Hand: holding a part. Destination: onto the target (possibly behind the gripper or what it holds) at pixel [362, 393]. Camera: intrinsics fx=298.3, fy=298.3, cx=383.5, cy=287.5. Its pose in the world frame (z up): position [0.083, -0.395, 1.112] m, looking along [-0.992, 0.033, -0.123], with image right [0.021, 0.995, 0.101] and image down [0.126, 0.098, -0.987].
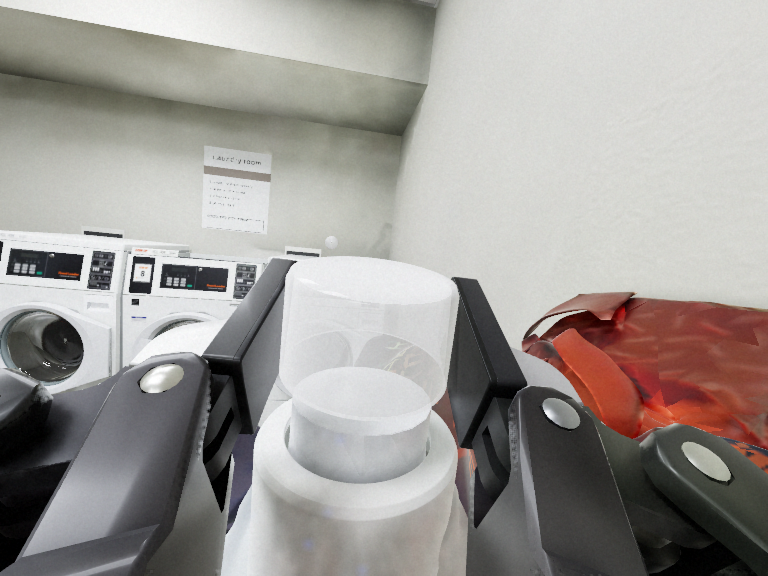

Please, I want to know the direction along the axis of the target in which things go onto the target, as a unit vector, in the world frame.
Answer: [0.00, 0.00, -1.00]

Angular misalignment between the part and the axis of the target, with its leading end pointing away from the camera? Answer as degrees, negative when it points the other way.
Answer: +8

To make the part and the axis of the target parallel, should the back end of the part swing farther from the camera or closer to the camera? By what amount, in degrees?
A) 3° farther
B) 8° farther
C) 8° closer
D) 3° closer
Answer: B

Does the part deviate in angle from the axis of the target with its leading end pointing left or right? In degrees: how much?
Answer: Left, 1°

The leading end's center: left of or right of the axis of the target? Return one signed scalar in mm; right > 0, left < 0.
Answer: 0

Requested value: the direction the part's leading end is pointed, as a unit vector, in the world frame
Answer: [-0.14, -0.01, -0.99]

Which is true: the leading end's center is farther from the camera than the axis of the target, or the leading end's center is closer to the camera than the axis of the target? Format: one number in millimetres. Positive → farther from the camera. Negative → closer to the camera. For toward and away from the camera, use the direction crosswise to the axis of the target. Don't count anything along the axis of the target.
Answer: -3

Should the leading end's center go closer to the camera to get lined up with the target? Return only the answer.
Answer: No

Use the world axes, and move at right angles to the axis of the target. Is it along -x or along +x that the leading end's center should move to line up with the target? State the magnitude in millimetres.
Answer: -x, 3 mm

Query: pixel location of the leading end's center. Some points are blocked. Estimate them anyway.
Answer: [365, 363]

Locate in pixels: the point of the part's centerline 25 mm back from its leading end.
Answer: [375, 277]

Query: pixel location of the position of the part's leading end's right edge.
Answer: [446, 372]

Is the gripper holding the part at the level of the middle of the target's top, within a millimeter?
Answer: No

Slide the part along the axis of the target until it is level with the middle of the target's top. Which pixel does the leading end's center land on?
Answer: [361, 398]

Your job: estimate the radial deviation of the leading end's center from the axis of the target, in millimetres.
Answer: 3 mm
